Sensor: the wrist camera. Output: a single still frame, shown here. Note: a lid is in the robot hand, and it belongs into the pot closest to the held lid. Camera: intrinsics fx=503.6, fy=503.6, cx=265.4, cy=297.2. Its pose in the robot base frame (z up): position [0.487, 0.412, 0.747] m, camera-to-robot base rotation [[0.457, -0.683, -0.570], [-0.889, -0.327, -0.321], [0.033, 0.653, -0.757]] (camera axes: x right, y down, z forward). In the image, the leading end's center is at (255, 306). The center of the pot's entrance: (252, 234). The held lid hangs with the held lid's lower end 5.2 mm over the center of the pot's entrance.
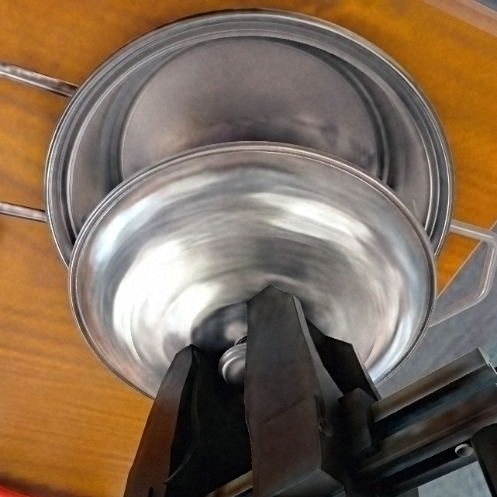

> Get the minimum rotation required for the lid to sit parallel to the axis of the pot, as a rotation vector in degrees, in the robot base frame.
[1, 1, 0]
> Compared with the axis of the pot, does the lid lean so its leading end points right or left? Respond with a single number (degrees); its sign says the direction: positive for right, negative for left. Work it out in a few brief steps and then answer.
Leading end at (255, 306)
10 mm back along its center line: (255, 332)
If it were straight, that would be at (256, 332)
The difference has a component of 0.8 px left
At about 3.94 px/mm, that's 0.8 / 3.94 = 0.2 mm
Its back end leans asin(0.2 / 10) = 1° that way, so its leading end points right
Final answer: 1
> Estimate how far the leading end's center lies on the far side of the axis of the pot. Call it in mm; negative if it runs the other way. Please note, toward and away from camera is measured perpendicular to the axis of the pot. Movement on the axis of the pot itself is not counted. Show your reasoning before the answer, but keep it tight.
Leading end at (255, 306), pot at (252, 234)
Gap along the axis ≈ 5.2 mm
Pushed straight in, it lands at (255, 294)
Its miss has a component of 59.4 px away from the camera
Scale that way ≈ 3.02 px/mm
Offset = 59.4 / 3.02 = 19.7 mm
Final answer: 19.7
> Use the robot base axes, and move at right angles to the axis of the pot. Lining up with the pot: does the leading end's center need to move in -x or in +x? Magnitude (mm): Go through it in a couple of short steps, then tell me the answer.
Move right ≈ -0.4 mm, along [0.46, -0.89, 0.00]
Move away from the camera ≈ -19.6 mm, along [-0.89, -0.46, 0.00]
x: -0.4 × 0.46 + -19.6 × -0.89 = 17.3 mm
Final answer: 17.3 mm +x
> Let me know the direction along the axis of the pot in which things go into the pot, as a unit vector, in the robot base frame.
[0.00, 0.00, -1.00]
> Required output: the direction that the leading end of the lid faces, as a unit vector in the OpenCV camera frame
[-0.01, -0.66, 0.75]
